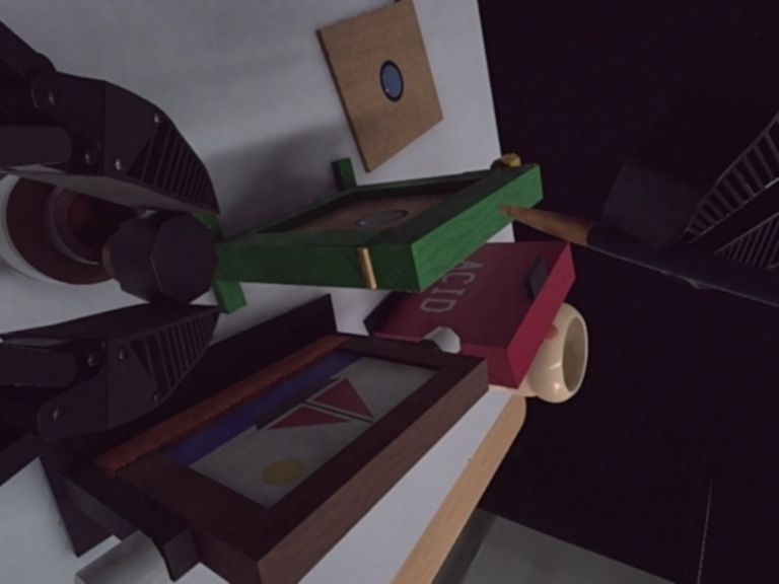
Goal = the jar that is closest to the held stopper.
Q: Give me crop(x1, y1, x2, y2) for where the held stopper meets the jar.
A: crop(0, 140, 210, 350)
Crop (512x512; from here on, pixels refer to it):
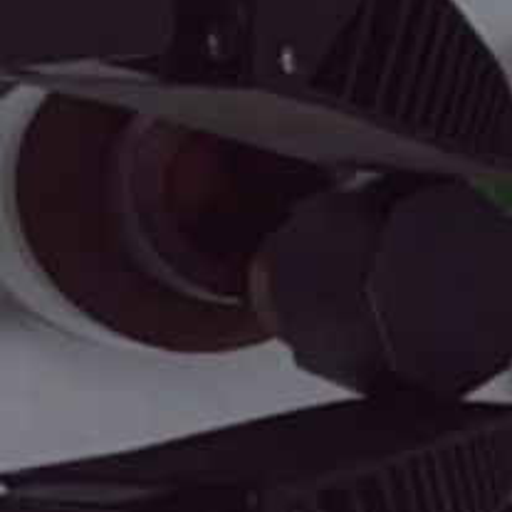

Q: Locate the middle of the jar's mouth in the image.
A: (254, 194)

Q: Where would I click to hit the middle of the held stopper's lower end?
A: (305, 285)

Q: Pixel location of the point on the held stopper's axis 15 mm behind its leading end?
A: (382, 287)

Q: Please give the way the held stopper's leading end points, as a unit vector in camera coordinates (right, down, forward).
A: [-0.94, -0.05, 0.35]

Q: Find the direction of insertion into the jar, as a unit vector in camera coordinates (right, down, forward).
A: [-0.79, -0.05, 0.61]

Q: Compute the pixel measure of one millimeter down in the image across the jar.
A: 6.4

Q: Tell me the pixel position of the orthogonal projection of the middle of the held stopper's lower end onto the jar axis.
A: (304, 189)

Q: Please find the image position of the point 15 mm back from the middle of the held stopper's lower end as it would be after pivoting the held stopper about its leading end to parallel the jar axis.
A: (354, 285)

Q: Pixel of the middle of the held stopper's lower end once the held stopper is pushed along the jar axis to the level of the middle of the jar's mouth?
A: (255, 285)

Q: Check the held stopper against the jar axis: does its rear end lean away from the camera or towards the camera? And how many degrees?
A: 17 deg away

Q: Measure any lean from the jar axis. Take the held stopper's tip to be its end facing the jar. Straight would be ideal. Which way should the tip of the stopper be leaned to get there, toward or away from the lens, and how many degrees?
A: Away from the lens, 17°

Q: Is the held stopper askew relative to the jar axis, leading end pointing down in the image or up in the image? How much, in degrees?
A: 3 deg up
